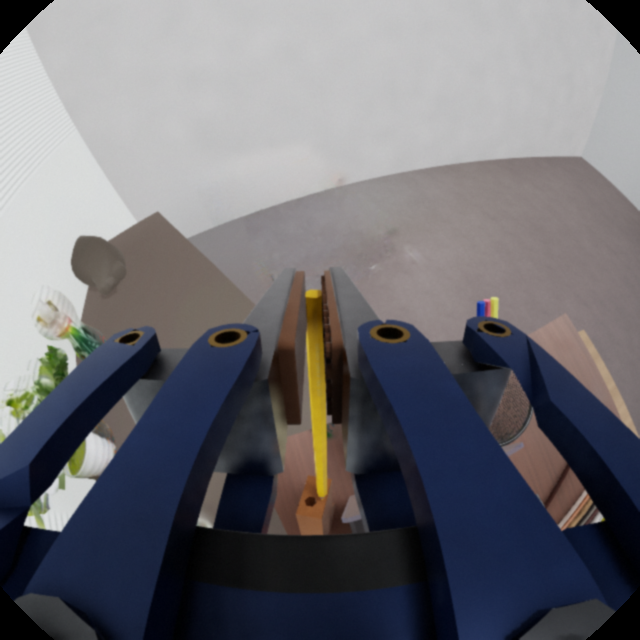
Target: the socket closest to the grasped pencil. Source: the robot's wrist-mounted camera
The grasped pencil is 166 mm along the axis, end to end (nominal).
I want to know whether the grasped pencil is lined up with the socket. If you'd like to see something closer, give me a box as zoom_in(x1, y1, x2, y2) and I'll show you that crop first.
zoom_in(270, 450, 370, 550)
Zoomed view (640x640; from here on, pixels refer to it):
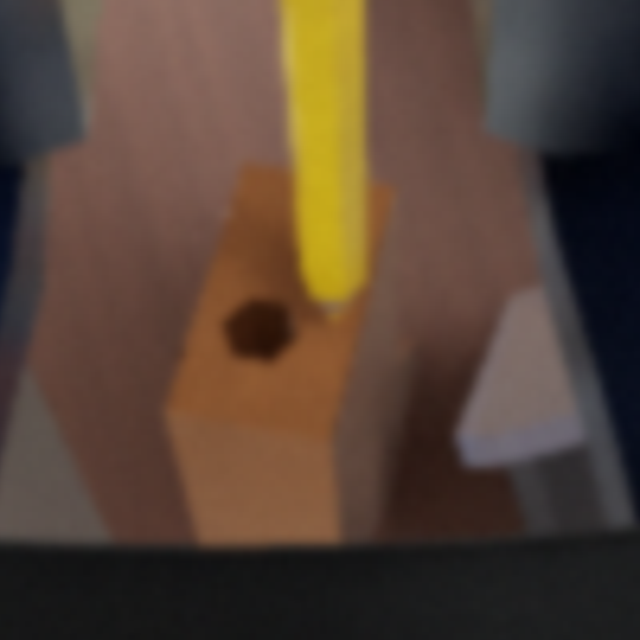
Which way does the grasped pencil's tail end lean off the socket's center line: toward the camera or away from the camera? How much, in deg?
4 deg toward
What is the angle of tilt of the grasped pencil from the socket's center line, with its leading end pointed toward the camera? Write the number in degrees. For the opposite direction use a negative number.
-4
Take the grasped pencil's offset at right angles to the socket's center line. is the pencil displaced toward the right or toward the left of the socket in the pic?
toward the right
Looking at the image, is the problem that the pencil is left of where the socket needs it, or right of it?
It's right of it.
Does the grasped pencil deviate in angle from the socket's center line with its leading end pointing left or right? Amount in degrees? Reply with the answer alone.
0 deg
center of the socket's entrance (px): [260, 330]
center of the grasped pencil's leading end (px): [336, 315]
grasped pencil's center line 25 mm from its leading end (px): [331, 226]
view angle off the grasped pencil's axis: 24 deg
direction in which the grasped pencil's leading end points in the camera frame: [0.03, 0.86, 0.51]
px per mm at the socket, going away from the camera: 7.1
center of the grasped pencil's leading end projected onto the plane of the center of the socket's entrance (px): [336, 323]
